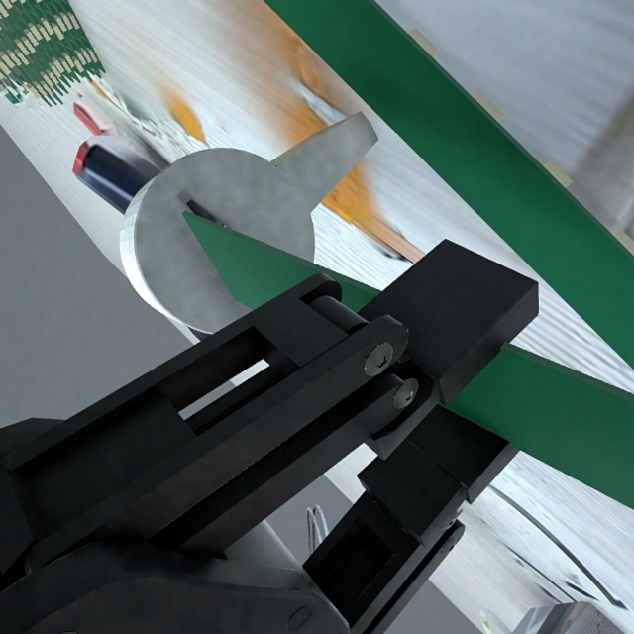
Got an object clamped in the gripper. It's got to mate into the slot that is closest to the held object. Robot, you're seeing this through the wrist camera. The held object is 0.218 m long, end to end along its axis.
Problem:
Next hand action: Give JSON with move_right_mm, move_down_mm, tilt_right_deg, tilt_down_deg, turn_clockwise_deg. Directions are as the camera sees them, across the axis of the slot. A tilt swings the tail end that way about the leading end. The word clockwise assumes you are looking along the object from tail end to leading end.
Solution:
{"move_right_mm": 9.8, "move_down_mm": -3.6, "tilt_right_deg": -23, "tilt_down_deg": -17, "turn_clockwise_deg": 0}
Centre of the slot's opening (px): (231, 243)
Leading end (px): (213, 255)
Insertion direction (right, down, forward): [-0.42, -0.10, 0.90]
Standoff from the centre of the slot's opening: 17 mm
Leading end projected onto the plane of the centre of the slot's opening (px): (197, 255)
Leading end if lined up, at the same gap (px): (250, 241)
